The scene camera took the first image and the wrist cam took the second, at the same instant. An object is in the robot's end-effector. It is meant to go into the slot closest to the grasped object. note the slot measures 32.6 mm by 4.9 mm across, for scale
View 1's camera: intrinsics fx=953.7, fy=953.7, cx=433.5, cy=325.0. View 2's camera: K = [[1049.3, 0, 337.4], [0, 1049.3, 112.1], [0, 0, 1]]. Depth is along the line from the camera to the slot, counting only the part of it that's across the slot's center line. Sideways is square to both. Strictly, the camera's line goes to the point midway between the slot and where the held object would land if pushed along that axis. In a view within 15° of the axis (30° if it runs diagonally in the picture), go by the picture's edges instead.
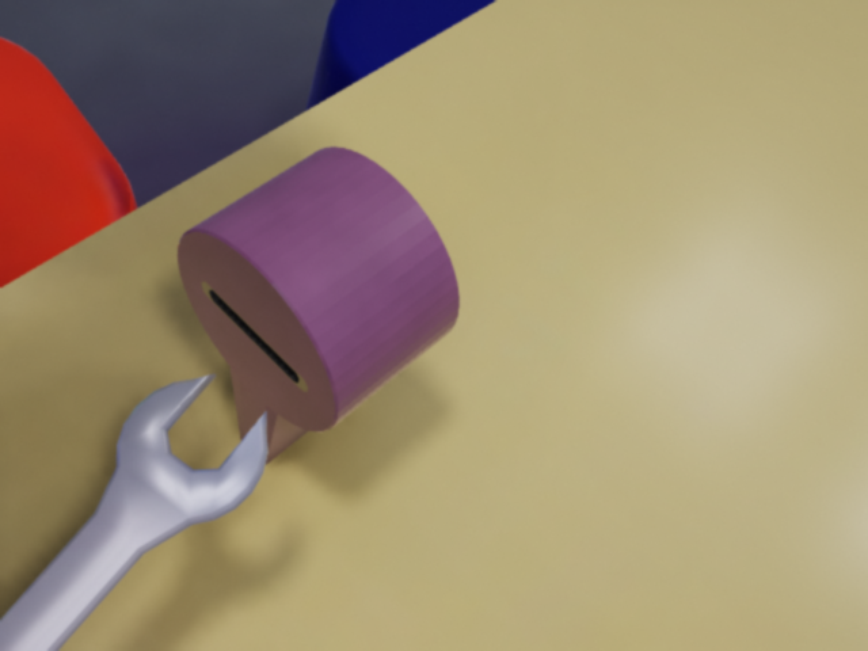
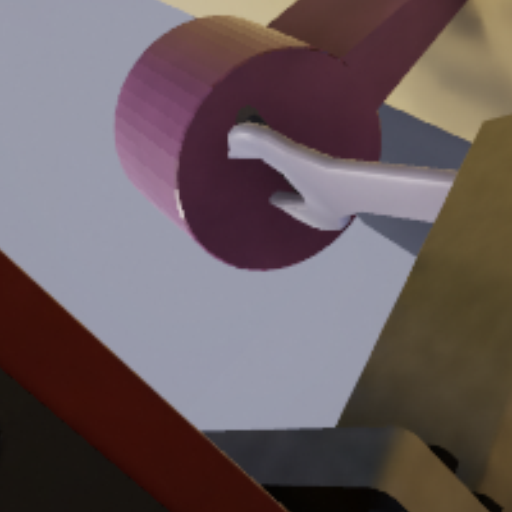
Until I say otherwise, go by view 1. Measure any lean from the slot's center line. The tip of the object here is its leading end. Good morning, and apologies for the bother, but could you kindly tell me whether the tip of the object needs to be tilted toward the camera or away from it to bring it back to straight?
Away
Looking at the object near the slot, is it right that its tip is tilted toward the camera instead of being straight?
Yes
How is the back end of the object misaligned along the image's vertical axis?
Tilted down
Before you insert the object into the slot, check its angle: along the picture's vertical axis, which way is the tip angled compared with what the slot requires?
Up
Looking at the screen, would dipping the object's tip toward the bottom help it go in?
Yes
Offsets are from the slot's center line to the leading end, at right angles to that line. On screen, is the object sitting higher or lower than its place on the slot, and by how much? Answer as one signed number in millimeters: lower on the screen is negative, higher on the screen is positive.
-9.1 mm
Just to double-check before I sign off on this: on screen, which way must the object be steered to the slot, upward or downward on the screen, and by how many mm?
Upward, 9.1 mm
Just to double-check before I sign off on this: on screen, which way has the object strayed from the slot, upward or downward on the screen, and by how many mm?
Downward, 9.1 mm
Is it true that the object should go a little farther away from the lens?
Yes
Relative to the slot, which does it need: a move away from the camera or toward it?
away
